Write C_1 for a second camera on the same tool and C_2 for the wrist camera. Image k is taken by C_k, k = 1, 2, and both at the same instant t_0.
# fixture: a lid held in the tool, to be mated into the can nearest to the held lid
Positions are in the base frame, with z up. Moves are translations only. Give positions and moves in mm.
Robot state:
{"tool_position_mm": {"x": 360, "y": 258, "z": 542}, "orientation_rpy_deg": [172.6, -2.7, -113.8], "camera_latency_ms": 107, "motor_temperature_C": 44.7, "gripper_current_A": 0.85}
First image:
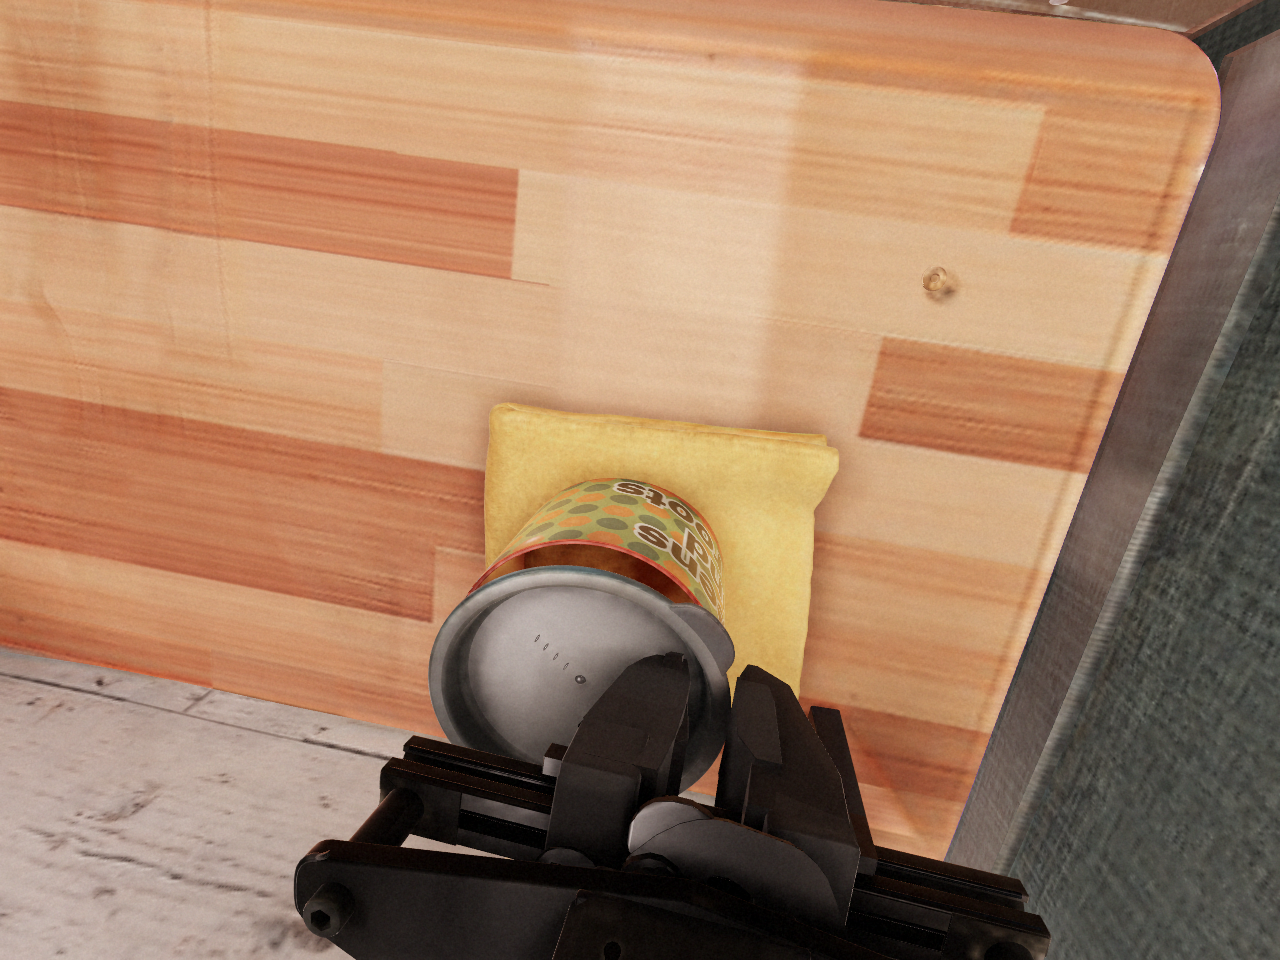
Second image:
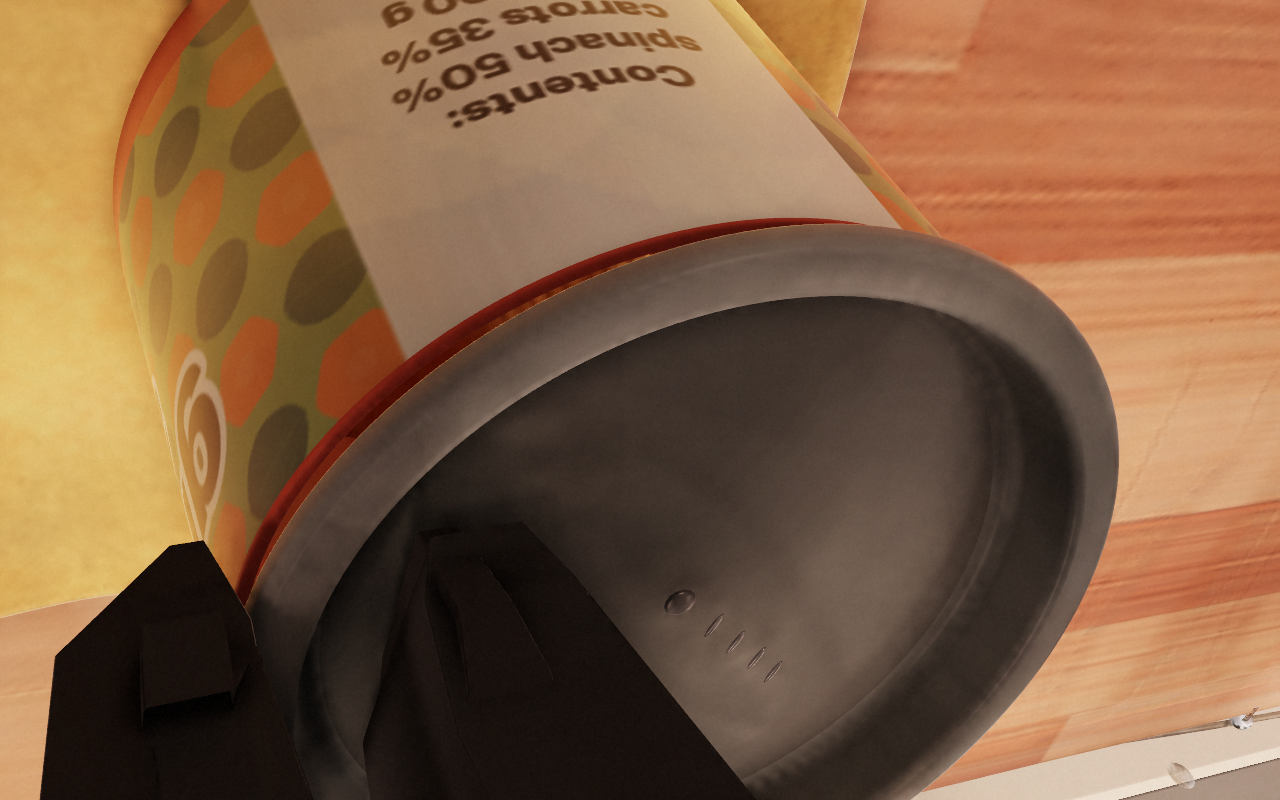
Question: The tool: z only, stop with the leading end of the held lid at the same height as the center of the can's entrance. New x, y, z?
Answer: {"x": 360, "y": 258, "z": 539}

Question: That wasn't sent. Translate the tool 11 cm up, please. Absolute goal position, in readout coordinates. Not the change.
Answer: {"x": 360, "y": 258, "z": 652}
